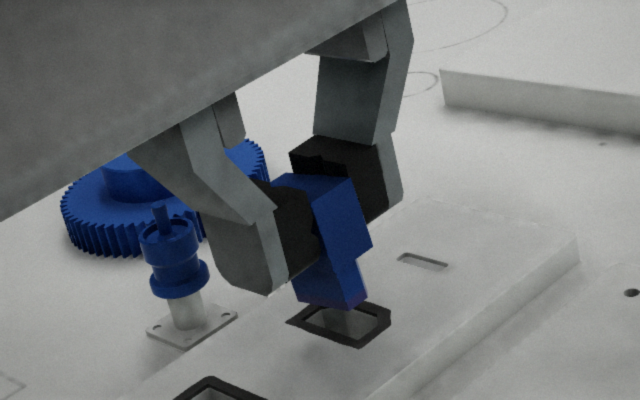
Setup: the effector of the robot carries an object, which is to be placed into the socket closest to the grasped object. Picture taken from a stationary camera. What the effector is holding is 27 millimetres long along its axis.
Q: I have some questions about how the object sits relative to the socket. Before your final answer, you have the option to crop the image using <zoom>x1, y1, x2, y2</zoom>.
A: <zoom>200, 100, 500, 400</zoom>
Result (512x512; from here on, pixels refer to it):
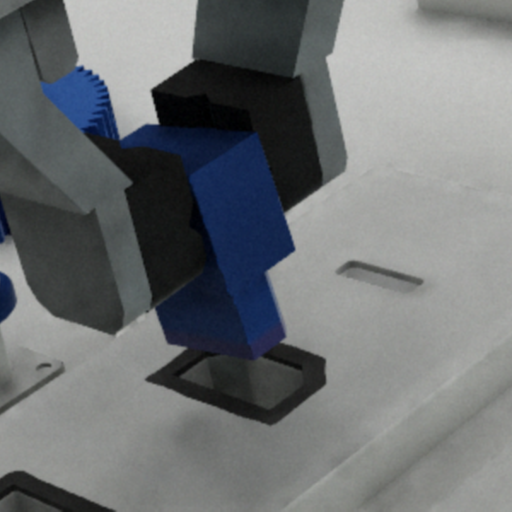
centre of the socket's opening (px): (245, 373)
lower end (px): (231, 336)
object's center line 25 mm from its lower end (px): (170, 161)
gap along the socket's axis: 9.4 mm
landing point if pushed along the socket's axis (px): (246, 398)
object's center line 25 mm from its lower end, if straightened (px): (189, 163)
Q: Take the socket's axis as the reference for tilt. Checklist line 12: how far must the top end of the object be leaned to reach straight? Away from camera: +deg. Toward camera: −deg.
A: -5°
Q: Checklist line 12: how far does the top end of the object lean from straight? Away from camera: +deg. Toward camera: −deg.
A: 5°
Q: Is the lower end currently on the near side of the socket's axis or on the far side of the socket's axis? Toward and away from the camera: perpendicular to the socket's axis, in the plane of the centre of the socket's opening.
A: near side
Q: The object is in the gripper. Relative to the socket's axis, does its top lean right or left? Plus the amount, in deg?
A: left, 5 degrees
